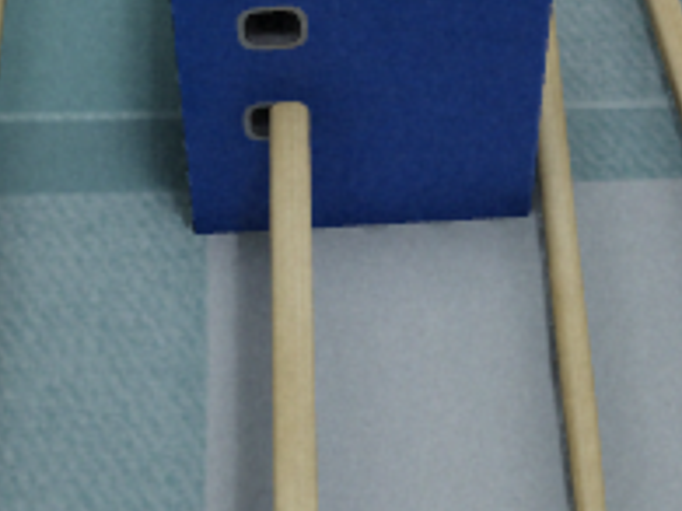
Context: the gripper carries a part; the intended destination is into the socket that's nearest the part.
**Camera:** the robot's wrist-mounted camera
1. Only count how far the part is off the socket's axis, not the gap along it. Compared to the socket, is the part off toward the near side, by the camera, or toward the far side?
Toward the near side, 5.1 mm.
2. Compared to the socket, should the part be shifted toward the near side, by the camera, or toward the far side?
Toward the far side, 5.1 mm.
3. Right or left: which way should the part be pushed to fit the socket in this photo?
It should be pushed to the left.
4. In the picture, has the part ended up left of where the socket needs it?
No
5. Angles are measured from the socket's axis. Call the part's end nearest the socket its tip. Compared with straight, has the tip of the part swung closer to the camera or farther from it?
farther
